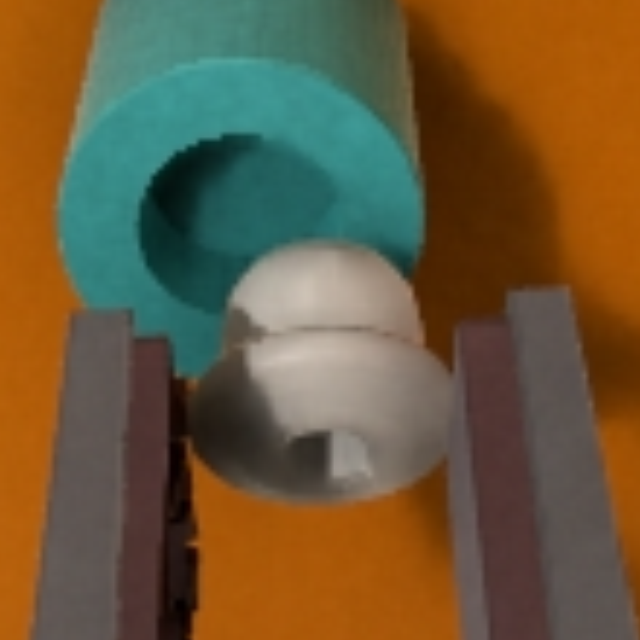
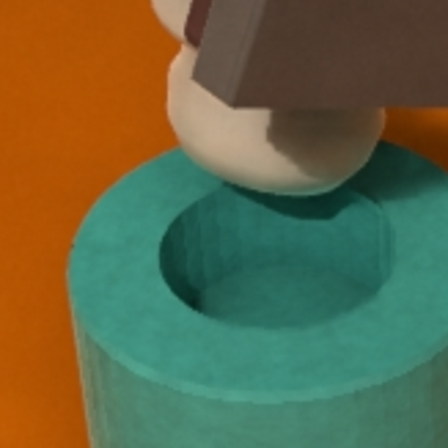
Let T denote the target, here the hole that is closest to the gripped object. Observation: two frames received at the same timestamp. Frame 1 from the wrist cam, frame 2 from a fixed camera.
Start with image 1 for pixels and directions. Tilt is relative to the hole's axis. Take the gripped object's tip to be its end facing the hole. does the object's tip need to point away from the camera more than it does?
yes

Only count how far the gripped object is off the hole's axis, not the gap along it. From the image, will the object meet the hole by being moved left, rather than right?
Yes

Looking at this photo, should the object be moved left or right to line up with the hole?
It should be moved left.

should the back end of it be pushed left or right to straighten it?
left

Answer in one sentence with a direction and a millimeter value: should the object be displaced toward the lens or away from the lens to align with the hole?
It should be displaced 2.5 mm toward the lens.

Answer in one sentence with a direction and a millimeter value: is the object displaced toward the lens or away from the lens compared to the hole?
It is displaced 2.5 mm away from the lens.
